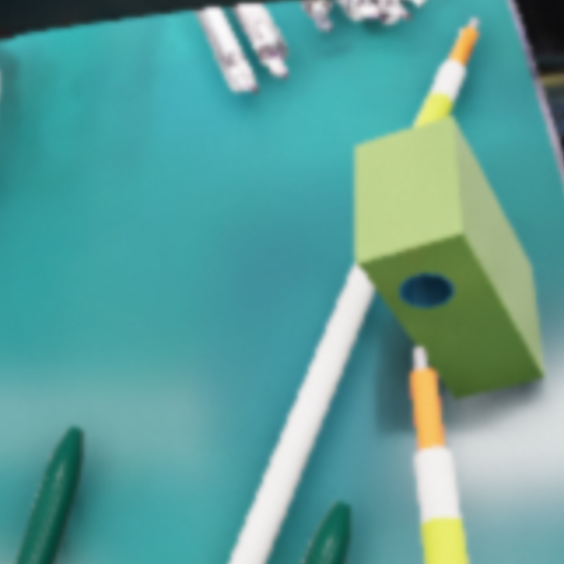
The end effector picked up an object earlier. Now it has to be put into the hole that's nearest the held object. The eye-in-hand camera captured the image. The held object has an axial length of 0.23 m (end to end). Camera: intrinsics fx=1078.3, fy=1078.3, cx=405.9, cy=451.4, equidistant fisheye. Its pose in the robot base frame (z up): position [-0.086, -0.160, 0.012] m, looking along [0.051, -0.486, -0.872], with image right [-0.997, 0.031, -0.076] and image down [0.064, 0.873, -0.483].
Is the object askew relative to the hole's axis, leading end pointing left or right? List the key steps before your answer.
Leading end at (419, 349)
30 mm back along its center line: (435, 477)
If it were straight, that would be at (425, 477)
The difference has a component of 10.4 px right
At about 5.16 px/mm, that's 10.4 / 5.16 = 2.0 mm
Its rear end leans asin(2.0 / 30) = 4° that way, so its leading end points left
Final answer: Left
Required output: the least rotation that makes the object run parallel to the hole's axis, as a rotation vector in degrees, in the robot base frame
[0, 0, -4]
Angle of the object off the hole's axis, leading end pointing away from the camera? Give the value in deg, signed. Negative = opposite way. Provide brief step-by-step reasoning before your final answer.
If it were straight, the object would be seen about 56° from end-on
It's seen about 56° from end-on
Its rear end leans 56 - 56 = 0°
Final answer: 0
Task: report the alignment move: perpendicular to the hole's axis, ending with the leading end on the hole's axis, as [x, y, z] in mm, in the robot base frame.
[-2.3, 0.0, 5.1]
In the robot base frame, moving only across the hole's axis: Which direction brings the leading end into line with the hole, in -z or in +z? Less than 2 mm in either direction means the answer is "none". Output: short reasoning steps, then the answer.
Move right ≈ 2.1 mm, along [-1.00, 0.00, -0.03]
Move away from the camera ≈ -5.1 mm, along [0.03, 0.00, -1.00]
z: 2.1 × -0.03 + -5.1 × -1.0 = 5.0 mm
Final answer: +z
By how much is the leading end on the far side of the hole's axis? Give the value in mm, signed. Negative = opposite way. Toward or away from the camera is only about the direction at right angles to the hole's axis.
5.1
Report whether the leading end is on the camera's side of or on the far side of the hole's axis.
Far side
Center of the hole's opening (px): (426, 291)
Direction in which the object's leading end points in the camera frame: [-0.10, -0.87, 0.48]
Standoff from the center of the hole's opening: 11.4 mm
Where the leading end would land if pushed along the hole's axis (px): (417, 306)
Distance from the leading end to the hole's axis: 5.5 mm
